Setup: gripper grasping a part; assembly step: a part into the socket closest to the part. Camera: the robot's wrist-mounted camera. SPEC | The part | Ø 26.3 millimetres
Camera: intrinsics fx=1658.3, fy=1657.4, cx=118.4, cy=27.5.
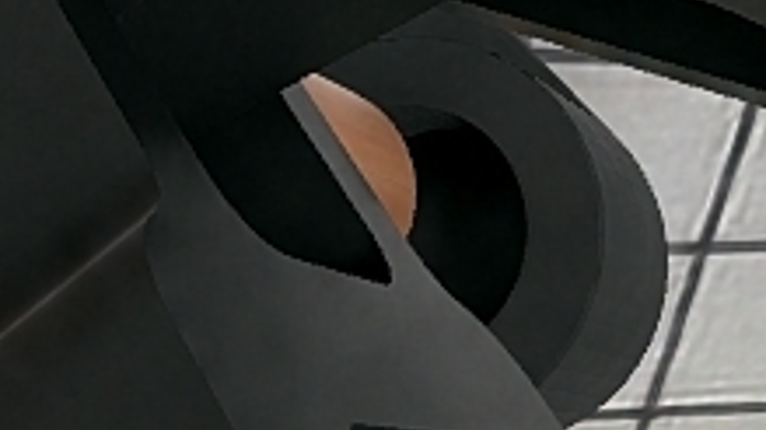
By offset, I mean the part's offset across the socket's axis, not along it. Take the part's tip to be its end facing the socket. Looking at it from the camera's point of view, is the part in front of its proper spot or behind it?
behind
